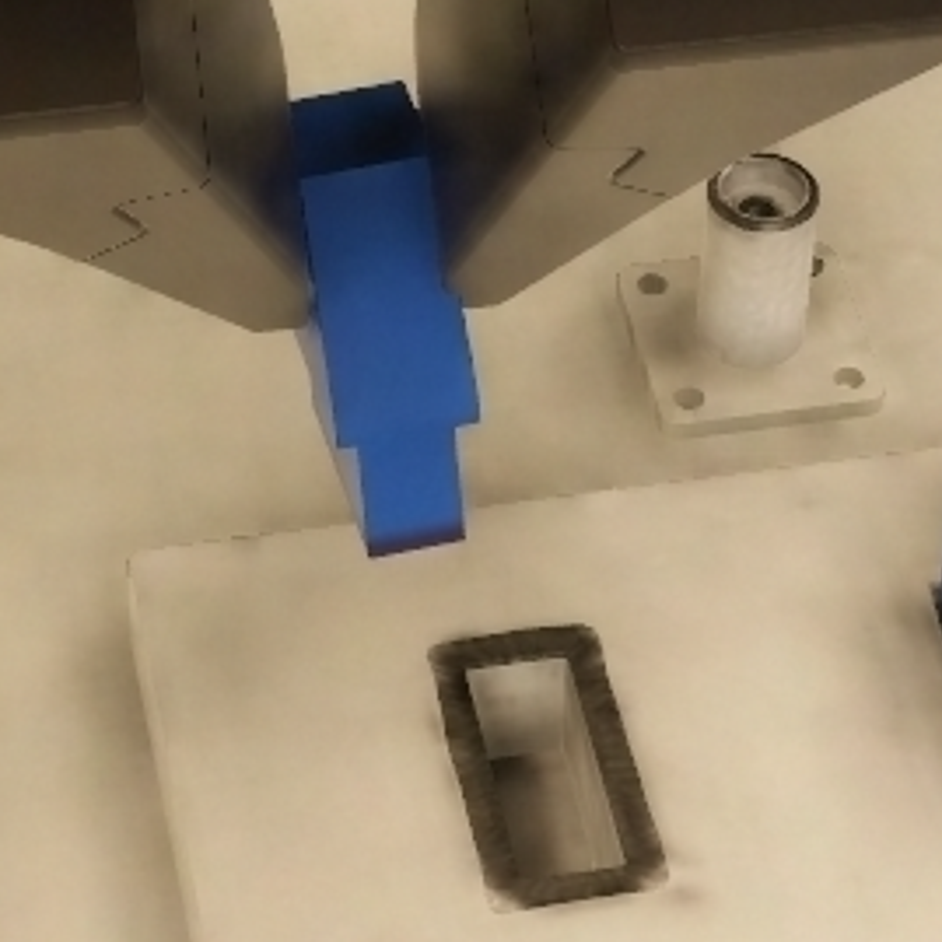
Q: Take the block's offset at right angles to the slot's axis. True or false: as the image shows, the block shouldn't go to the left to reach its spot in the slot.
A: True
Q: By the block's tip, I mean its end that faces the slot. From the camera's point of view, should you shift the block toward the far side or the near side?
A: The near side
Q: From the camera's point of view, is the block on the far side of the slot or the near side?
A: The far side
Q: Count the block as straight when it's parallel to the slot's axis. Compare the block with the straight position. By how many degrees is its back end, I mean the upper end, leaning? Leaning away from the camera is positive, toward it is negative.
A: +11°
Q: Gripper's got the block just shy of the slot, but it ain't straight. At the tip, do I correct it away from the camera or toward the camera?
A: Away
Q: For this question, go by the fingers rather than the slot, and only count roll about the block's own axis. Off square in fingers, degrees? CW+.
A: -8°
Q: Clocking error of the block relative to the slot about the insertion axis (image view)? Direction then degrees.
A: CCW 2 deg
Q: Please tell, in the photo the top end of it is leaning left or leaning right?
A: left
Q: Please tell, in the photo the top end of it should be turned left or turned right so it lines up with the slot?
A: right
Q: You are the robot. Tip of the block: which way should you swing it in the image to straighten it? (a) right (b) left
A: b
